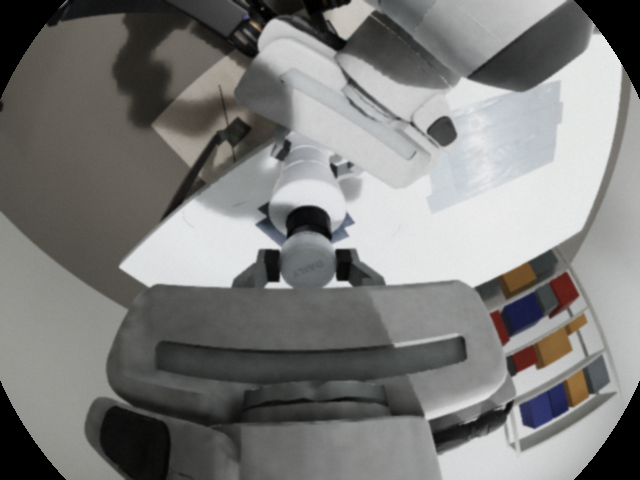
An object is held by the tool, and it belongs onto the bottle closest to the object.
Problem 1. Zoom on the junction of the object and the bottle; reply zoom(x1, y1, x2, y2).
zoom(260, 210, 370, 320)
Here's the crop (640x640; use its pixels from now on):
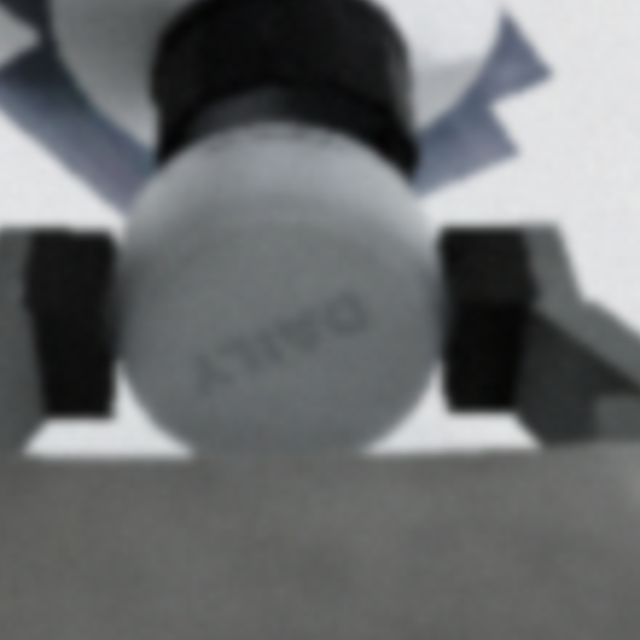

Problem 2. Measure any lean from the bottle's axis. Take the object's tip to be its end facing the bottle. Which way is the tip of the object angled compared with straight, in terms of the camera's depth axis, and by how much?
Away from the camera, 23°

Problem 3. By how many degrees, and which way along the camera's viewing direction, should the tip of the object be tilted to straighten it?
23° toward the camera

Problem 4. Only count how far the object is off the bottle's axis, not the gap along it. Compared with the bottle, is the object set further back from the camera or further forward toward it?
Further back

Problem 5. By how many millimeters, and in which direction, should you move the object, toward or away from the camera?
4.5 mm toward the camera

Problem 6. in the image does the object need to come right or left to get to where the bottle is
right

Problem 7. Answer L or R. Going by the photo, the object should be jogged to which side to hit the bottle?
R
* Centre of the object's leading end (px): (276, 270)
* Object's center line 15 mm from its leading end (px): (279, 332)
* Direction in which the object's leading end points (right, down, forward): [-0.06, -0.42, 0.91]
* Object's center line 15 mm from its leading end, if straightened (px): (281, 369)
